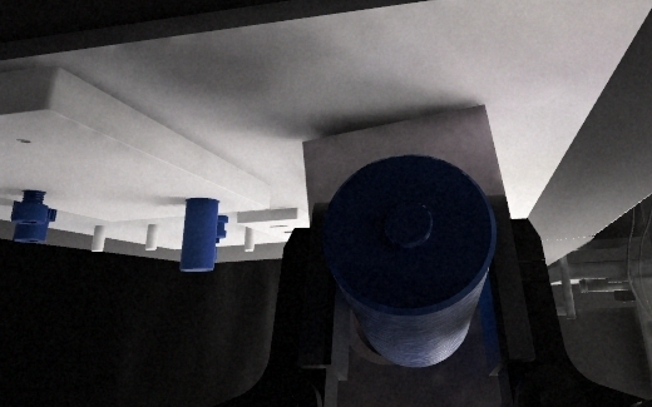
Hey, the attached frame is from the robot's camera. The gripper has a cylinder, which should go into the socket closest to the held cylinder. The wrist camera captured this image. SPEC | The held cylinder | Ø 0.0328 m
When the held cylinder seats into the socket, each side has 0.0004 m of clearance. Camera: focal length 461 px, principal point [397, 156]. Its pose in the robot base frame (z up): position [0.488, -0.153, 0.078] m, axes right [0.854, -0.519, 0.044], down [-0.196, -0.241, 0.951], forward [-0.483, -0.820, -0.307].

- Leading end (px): [415, 307]
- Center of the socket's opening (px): [387, 311]
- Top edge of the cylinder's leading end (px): [415, 254]
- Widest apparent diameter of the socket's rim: 103 px
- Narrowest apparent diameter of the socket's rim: 96 px
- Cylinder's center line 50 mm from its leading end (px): [410, 244]
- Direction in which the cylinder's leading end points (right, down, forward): [0.05, 0.54, 0.84]
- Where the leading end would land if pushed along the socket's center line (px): [423, 306]
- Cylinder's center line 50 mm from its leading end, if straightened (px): [381, 311]
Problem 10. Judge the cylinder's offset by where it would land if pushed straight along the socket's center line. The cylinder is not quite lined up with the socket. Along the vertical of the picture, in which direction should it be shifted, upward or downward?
Downward
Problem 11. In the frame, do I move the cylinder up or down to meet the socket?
down
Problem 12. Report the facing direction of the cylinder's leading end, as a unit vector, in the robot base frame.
[-0.47, -0.85, 0.25]
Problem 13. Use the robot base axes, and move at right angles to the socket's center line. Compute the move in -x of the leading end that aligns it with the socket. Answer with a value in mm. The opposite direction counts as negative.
11.8
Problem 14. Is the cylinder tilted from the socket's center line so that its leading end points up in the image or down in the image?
Down
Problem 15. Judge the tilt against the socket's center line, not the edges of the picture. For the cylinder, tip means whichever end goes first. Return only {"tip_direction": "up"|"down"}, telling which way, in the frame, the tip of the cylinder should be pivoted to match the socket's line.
{"tip_direction": "up"}
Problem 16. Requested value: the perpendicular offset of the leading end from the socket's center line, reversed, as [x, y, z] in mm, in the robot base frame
[-11.8, 4.7, 1.0]
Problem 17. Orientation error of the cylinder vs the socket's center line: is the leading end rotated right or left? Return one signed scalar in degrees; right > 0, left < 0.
-6
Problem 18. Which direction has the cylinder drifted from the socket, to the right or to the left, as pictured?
It has drifted to the right.
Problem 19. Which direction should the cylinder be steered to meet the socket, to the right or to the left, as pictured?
It should be steered to the left.
